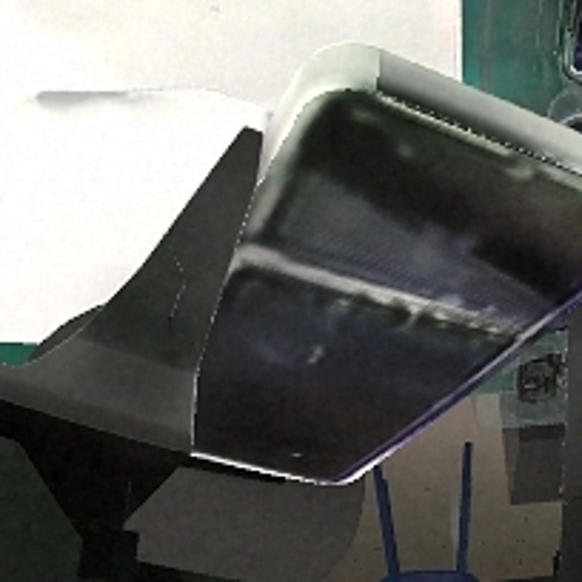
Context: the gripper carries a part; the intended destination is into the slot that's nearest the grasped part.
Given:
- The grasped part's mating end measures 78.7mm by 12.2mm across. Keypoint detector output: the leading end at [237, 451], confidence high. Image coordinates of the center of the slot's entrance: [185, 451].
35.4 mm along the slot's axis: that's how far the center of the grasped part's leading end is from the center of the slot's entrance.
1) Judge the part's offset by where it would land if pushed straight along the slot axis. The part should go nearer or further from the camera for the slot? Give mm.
Further, 7.1 mm.
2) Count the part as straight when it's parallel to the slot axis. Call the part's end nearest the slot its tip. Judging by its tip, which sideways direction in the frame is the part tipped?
Left
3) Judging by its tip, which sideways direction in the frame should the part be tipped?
Right
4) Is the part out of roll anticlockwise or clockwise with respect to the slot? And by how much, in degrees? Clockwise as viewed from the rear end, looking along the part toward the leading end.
0°
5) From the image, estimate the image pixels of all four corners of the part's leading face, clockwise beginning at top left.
[142, 410], [331, 456], [330, 486], [136, 442]
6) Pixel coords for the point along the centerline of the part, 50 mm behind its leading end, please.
[287, 396]
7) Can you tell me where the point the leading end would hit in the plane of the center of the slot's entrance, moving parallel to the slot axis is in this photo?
[223, 484]
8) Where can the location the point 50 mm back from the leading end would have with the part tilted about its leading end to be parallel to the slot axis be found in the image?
[266, 389]
